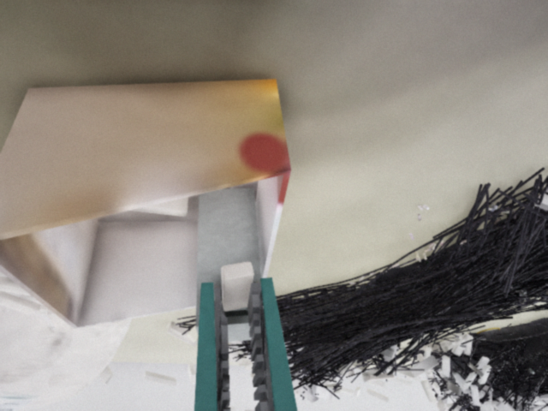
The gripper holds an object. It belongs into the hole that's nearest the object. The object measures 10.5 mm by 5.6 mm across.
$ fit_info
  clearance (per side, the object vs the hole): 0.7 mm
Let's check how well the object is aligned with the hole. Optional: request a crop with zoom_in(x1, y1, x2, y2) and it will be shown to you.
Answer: zoom_in(170, 260, 270, 360)
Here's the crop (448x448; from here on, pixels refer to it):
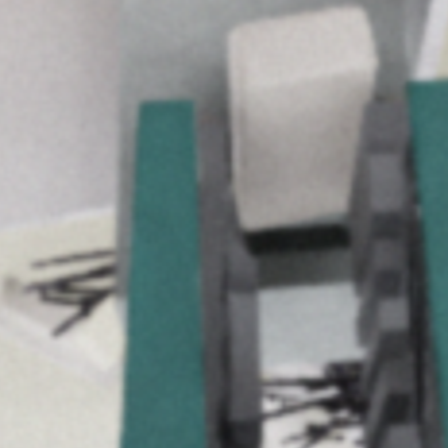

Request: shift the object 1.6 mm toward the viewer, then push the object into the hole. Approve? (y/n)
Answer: No. Turn the object 9° clockwise, as seen from its back end. Then make that move, and guide it straight in.

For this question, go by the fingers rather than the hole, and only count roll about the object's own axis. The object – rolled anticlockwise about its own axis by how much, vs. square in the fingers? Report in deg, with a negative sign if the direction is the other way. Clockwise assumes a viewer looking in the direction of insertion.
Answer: +7
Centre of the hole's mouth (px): (292, 213)
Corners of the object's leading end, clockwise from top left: (231, 175), (344, 152), (356, 211), (241, 235)
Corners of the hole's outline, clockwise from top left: (225, 179), (356, 171), (361, 247), (226, 256)
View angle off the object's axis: 19°
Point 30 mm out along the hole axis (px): (294, 85)
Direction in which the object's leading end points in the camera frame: [-0.11, 0.57, 0.82]
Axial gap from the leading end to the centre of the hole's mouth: 0.7 mm
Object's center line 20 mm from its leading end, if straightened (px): (295, 111)
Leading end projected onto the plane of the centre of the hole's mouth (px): (293, 195)
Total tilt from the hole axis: 1°
